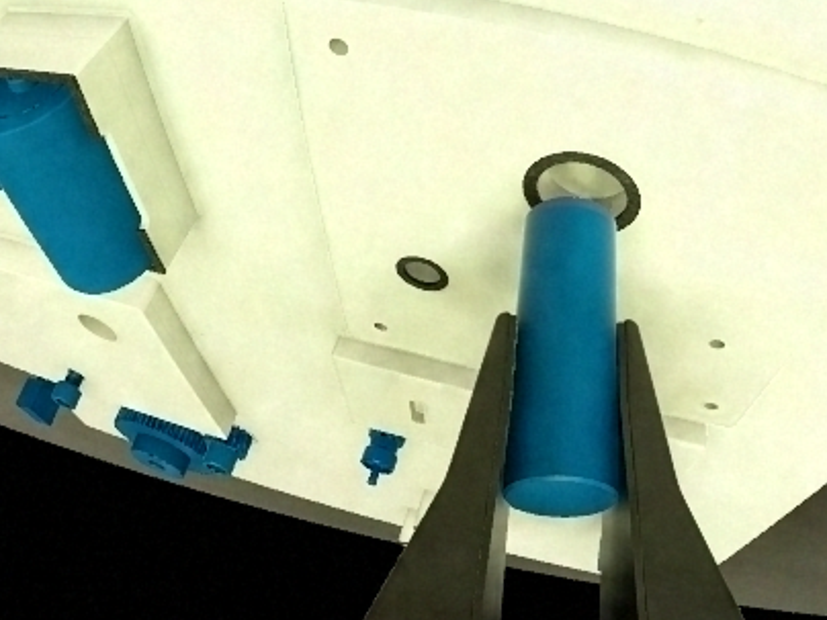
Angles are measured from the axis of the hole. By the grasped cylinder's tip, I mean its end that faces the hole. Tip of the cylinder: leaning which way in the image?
Left

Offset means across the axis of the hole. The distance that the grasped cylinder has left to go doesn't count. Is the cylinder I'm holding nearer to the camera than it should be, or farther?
It's nearer than it should be.
